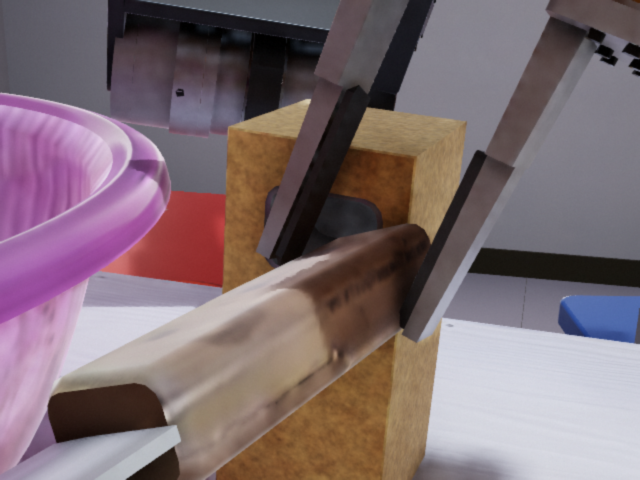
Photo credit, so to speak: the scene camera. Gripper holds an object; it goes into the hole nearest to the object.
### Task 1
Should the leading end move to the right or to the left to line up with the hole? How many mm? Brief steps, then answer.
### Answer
Leading end at (385, 269), hole at (320, 236)
Gap along the axis ≈ 1.8 mm
Pushed straight in, it lands at (387, 267)
Its miss has a component of 67.5 px to the right
Scale that way ≈ 3.45 px/mm
Offset = 67.5 / 3.45 = 19.6 mm
Final answer: 19.6 mm left
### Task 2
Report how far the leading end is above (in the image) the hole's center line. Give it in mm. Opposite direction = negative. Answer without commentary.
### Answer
-6.7
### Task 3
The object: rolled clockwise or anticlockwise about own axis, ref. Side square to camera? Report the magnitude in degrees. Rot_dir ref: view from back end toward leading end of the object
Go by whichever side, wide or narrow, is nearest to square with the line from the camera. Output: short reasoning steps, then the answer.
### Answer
Across its leading end, its midline runs from (374, 229) to (396, 310)
Square to the camera, that would run from (363, 234) to (407, 305)
So it's rolled about 19° clockwise
Final answer: 19° clockwise
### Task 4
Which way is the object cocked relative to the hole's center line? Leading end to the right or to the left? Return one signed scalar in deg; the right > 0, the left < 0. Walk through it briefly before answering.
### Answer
Leading end at (385, 269)
50 mm back along its center line: (292, 327)
If it were straight, that would be at (315, 340)
The difference has a component of 23.2 px to the left
At about 4.24 px/mm, that's 23.2 / 4.24 = 5.5 mm
Its back end leans asin(5.5 / 50) = 6° that way, so its leading end points to the right
Final answer: 6
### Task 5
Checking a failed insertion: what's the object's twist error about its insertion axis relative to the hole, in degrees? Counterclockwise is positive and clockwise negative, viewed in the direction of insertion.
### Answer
23°
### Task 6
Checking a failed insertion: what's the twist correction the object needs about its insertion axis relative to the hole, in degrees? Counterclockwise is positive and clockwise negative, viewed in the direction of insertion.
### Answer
-23°
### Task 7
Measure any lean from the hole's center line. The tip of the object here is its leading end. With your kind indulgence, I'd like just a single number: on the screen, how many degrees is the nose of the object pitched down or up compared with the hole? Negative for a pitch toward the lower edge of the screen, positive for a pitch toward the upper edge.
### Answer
-3°
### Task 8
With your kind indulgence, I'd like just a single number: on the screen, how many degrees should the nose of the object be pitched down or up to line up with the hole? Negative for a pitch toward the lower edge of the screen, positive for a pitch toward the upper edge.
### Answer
+3°
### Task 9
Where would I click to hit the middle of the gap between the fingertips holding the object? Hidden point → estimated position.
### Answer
(344, 289)
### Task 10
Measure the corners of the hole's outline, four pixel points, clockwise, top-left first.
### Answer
(271, 186), (379, 205), (371, 287), (266, 264)
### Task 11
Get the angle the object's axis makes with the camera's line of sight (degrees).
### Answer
29
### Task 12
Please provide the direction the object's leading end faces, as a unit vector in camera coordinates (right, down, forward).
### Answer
[0.47, -0.22, 0.85]
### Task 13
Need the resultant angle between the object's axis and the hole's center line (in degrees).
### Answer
7
